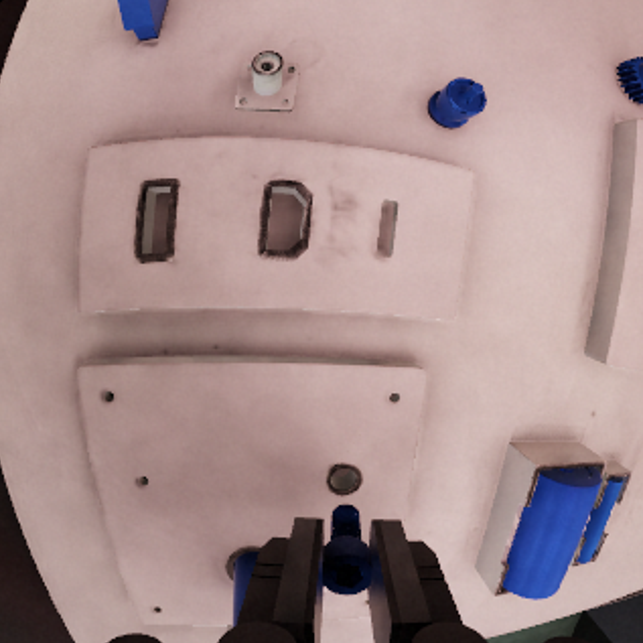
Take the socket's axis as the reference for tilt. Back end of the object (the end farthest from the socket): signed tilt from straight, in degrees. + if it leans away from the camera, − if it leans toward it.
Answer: -6.7°
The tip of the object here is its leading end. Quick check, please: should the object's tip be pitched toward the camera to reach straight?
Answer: Yes
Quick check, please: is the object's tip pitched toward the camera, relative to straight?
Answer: No
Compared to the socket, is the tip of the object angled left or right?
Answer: Right.
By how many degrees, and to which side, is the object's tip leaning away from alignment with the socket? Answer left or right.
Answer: 8.3 degrees, right
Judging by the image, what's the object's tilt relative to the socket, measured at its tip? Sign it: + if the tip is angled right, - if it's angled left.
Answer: 8.3°
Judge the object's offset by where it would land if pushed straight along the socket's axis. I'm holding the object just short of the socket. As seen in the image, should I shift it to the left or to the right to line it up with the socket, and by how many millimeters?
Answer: To the right, 3.0 mm
